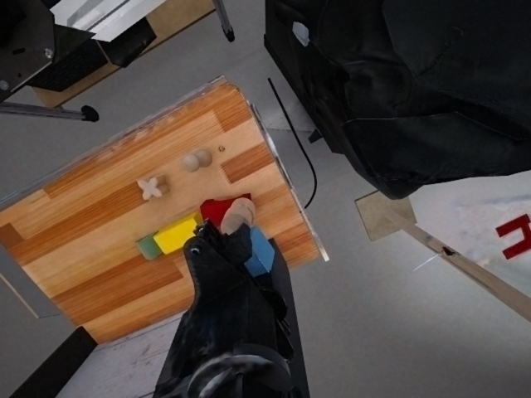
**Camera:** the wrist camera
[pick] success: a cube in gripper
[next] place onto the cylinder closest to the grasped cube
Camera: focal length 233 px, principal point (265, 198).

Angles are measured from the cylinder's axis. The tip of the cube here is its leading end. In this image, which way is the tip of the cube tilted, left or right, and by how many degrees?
Right, 7 degrees

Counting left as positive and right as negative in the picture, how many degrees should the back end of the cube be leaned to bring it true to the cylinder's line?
-7°

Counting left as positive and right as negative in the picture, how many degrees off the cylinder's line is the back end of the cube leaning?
7°

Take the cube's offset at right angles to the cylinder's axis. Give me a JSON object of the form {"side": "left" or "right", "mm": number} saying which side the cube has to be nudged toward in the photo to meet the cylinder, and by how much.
{"side": "left", "mm": 18.1}

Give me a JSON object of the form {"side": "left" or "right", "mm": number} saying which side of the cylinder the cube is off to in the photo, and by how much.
{"side": "right", "mm": 18.1}

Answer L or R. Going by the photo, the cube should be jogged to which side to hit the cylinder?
L

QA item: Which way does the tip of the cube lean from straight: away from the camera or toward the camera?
The tip leans 11° toward the camera.

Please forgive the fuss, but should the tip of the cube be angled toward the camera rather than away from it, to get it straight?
No
